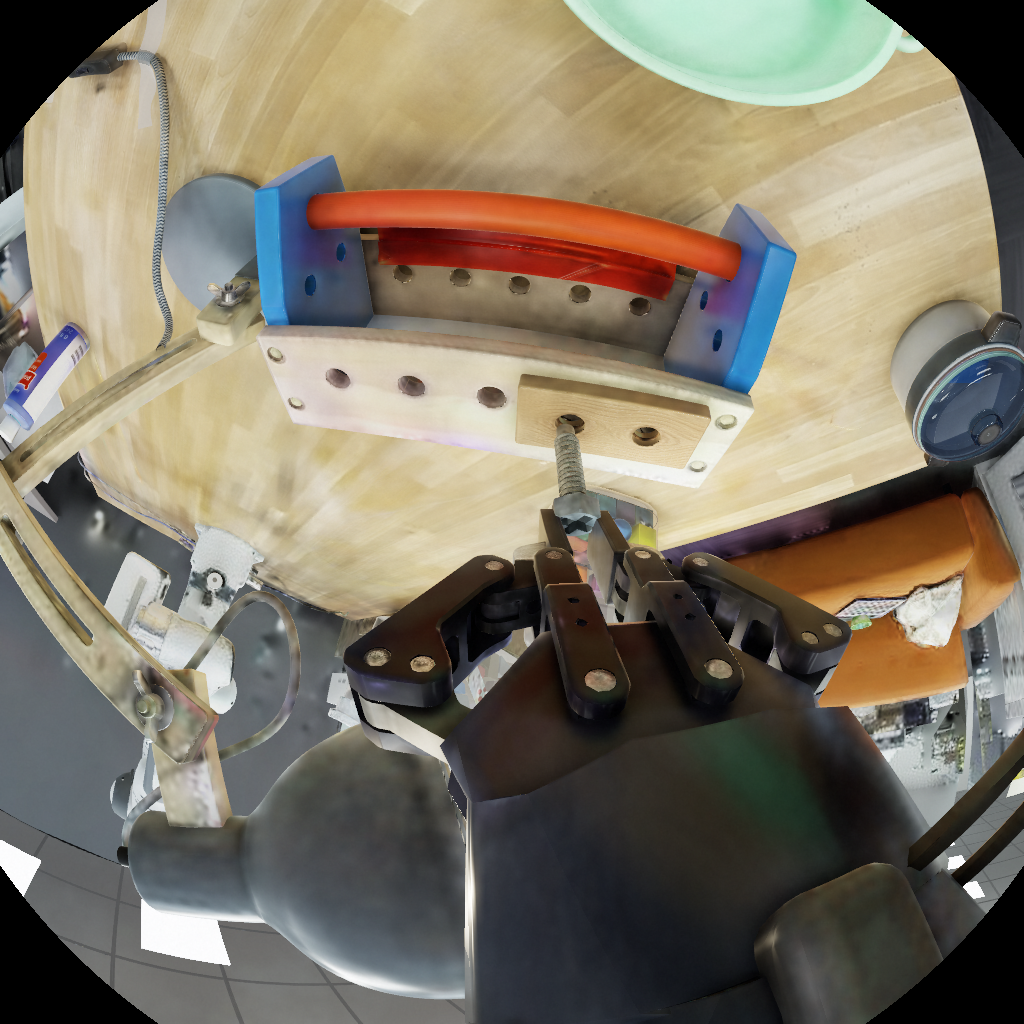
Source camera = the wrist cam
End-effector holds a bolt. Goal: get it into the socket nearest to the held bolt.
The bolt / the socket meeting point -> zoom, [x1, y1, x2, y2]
[510, 380, 640, 510]
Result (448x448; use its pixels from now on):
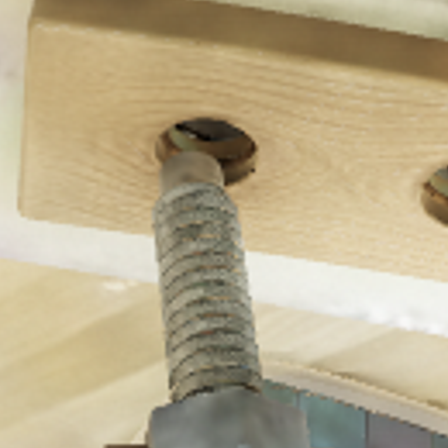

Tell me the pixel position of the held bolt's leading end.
(189, 169)

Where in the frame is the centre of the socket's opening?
(207, 154)

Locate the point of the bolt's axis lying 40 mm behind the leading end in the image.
(219, 420)

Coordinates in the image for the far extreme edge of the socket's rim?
(203, 187)

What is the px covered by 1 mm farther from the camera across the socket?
5.0

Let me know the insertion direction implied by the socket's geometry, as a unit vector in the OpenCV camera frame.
[0.15, -0.85, 0.50]

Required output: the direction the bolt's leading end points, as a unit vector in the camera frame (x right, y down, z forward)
[-0.02, -0.85, 0.52]

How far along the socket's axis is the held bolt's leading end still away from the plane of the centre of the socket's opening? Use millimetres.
2.4 mm

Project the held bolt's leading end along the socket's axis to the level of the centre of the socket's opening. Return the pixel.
(190, 156)

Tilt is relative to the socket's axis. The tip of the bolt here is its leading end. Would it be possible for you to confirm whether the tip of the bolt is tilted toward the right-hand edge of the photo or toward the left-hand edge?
It is tilted toward the left-hand edge.

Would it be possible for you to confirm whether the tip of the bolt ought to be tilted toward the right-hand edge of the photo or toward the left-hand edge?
It ought to be tilted toward the right-hand edge.

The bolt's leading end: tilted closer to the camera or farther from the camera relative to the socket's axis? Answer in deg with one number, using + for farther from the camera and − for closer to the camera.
+1

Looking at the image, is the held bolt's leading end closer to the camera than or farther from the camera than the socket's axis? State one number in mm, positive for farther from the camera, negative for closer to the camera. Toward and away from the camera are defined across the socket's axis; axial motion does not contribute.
+0.7

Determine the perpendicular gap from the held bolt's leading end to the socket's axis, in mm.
2.3 mm
